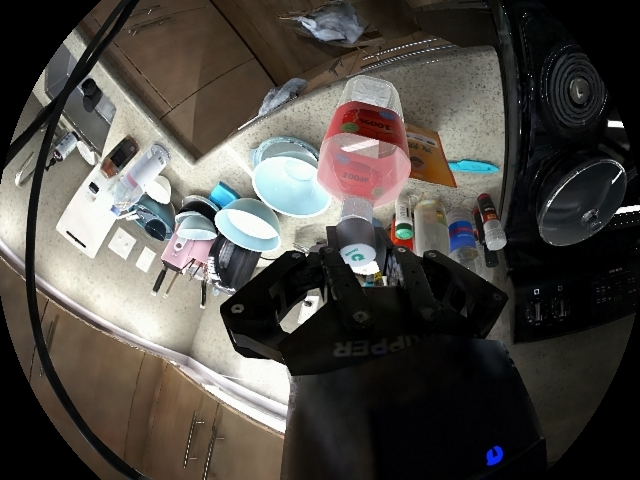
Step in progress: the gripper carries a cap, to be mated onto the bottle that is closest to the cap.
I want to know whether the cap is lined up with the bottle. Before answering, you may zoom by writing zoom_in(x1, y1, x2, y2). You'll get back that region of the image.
zoom_in(300, 180, 400, 280)
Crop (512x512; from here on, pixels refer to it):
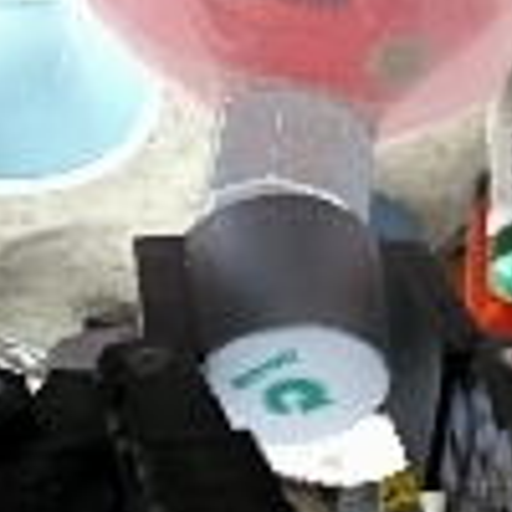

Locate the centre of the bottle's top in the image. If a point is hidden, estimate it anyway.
(278, 232)

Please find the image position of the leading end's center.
(273, 270)

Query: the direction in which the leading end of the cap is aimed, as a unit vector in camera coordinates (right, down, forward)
[0.00, -0.75, 0.66]

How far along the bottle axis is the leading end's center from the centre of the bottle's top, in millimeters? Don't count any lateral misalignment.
7.3 mm

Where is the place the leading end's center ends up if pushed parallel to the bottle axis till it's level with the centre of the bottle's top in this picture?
(278, 232)

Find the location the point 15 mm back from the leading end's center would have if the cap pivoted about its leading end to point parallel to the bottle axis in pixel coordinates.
(260, 353)

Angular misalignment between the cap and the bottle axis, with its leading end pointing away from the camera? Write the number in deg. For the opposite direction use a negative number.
8.3

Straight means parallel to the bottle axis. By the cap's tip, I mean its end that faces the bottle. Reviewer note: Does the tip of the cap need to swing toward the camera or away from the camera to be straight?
The tip needs to swing 8.3° toward the camera.
